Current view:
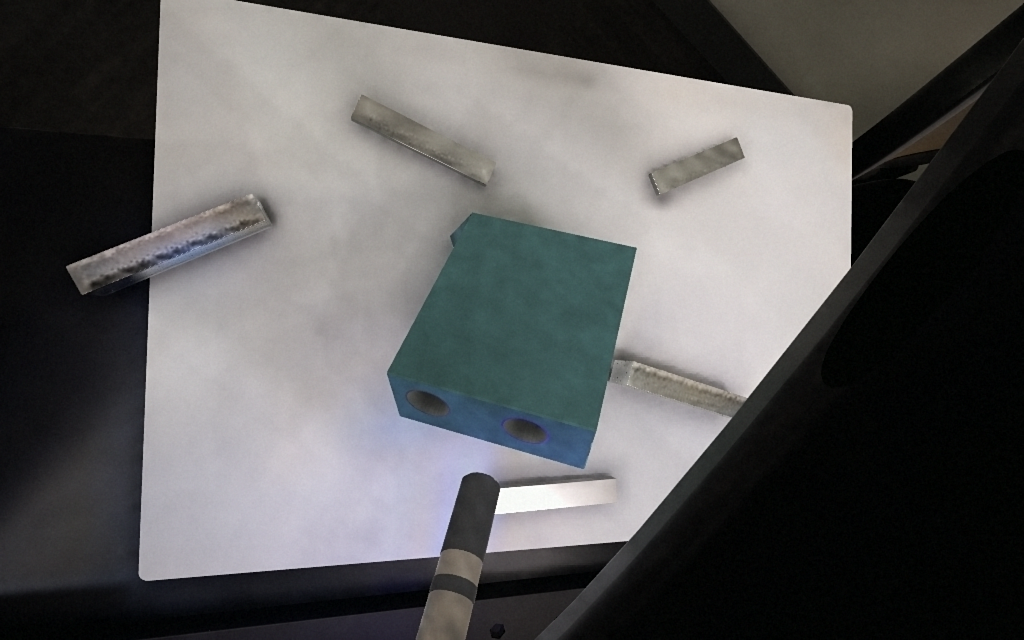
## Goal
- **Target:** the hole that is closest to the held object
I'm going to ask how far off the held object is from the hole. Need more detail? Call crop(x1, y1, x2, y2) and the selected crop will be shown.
crop(380, 340, 640, 600)
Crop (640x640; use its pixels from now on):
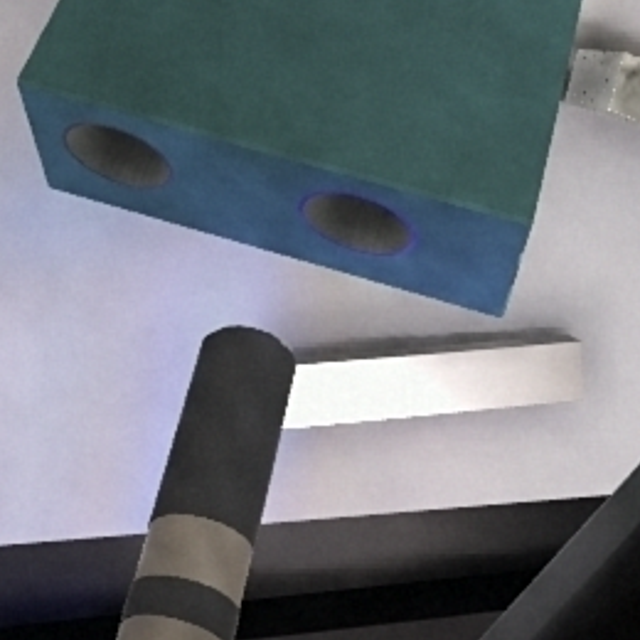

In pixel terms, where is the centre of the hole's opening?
(357, 224)

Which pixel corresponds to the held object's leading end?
(250, 350)

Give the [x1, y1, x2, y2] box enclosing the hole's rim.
[303, 193, 412, 253]

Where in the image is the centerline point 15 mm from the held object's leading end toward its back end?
(210, 504)

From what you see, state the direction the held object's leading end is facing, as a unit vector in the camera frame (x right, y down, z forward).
[0.19, -0.65, 0.73]

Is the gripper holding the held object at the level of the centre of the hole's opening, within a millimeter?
no

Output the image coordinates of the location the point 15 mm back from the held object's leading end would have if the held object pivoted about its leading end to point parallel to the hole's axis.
(194, 510)

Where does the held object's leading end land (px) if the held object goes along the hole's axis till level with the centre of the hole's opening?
(297, 213)

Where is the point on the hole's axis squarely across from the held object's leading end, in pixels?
(313, 363)

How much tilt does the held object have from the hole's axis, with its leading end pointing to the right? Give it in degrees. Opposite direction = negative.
-4

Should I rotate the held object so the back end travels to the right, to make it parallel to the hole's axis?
no

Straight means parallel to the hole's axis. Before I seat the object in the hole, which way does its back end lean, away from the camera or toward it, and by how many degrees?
Toward the camera, by 10 degrees.

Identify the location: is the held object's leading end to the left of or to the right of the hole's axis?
left

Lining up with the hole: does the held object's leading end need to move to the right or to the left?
right

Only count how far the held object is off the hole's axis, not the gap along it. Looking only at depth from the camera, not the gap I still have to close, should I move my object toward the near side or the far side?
Toward the near side.

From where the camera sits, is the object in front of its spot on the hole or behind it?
behind
